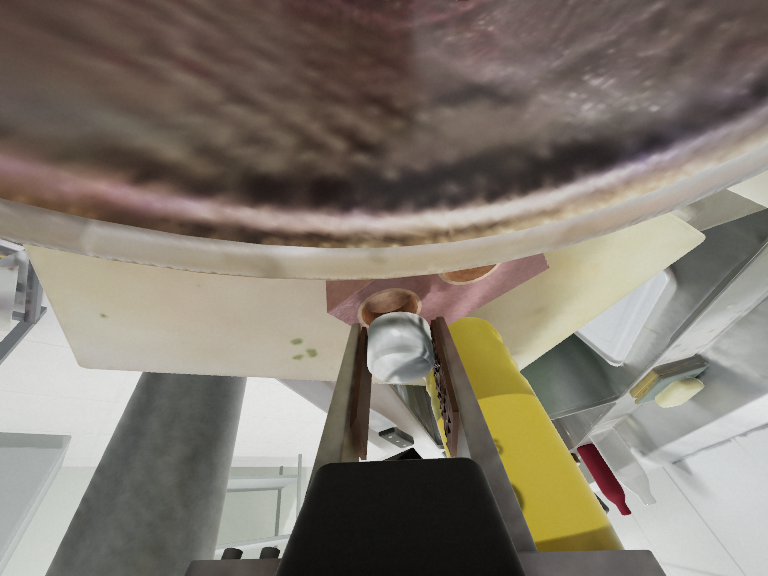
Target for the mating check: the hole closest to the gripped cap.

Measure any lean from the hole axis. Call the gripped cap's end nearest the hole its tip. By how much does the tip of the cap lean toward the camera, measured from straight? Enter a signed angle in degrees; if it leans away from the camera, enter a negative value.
-2°

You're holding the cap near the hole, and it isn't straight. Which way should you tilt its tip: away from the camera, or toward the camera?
toward

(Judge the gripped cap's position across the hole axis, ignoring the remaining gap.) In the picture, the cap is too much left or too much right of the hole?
Too much right

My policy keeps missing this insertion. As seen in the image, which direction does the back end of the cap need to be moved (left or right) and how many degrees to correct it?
Right, 9 degrees

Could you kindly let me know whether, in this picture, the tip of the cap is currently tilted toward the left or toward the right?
The tip is tilted toward the right.

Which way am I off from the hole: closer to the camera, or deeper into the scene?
Closer to the camera.

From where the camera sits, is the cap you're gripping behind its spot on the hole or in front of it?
In front

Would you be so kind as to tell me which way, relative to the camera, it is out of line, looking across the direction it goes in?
Toward the camera
